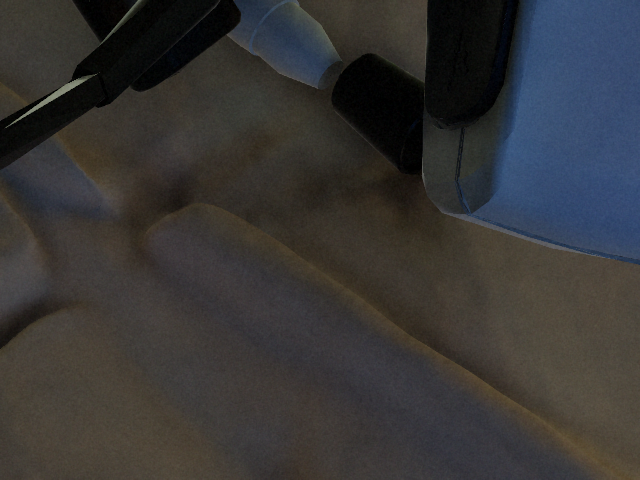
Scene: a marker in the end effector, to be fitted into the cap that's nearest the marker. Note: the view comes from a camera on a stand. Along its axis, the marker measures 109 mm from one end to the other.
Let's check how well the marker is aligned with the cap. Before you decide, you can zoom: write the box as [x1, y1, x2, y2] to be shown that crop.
[190, 0, 430, 240]
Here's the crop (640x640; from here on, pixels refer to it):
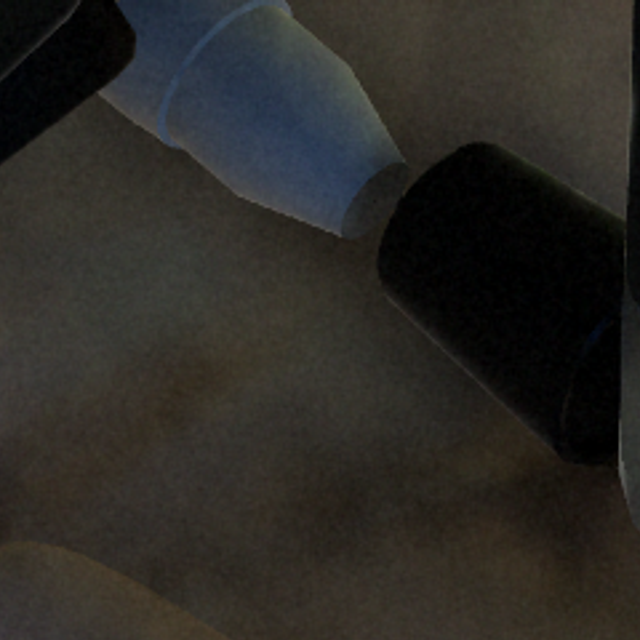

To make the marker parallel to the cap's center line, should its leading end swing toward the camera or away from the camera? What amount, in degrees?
8 degrees toward

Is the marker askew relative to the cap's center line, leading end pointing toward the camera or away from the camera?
away

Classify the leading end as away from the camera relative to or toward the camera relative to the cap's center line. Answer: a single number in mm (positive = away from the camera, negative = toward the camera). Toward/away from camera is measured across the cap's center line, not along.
-1

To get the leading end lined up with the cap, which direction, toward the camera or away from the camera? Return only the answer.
away
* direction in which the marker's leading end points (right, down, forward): [0.70, 0.63, -0.34]
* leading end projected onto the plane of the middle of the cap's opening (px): x=424, y=237
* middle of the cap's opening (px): x=444, y=221

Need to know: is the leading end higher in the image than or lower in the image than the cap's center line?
lower
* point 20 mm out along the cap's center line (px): x=282, y=99
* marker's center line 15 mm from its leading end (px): x=251, y=94
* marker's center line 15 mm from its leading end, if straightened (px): x=254, y=109
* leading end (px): x=375, y=200
